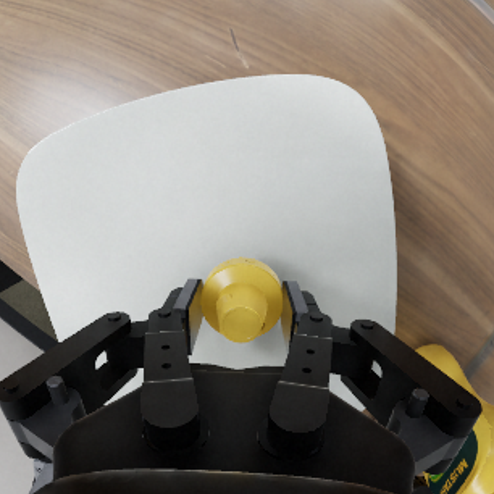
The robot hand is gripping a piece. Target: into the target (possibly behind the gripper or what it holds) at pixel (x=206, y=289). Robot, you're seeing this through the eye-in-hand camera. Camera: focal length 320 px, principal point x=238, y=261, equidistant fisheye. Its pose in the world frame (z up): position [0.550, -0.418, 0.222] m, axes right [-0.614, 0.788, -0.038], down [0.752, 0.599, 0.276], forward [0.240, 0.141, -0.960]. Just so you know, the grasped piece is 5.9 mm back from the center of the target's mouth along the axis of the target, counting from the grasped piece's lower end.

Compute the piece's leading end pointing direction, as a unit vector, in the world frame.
[-0.02, -0.02, -1.00]

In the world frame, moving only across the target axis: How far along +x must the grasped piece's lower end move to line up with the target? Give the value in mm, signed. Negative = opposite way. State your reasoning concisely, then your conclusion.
Move right ≈ -19.1 mm, along [-0.43, 0.90, 0.00]
Move farther from the camera ≈ 3.9 mm, along [0.90, 0.43, 0.00]
x: -19.1 × -0.43 + 3.9 × 0.9 = 11.7 mm
Answer: 11.7

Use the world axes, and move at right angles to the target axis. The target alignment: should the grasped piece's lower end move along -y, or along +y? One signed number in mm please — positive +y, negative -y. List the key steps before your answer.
Move right ≈ -19.1 mm, along [-0.43, 0.90, 0.00]
Move farther from the camera ≈ 3.9 mm, along [0.90, 0.43, 0.00]
y: -19.1 × 0.9 + 3.9 × 0.43 = -15.5 mm
Answer: -15.5

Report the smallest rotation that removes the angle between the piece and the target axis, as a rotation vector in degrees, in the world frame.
[1, -1, 0]

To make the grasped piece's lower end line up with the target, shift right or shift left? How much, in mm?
19.1 mm left

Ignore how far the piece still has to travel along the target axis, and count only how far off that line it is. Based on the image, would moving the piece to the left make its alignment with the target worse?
No

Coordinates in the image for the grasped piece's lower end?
x=242, y=295

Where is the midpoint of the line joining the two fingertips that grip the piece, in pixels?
x=241, y=302

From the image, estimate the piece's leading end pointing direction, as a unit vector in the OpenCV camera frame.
[0.04, -0.30, 0.95]

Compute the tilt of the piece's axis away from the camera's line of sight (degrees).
24

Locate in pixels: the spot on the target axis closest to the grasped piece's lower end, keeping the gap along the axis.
x=204, y=293

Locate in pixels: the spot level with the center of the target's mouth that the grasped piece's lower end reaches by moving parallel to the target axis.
x=242, y=290

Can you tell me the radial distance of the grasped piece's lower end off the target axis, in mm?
19.5
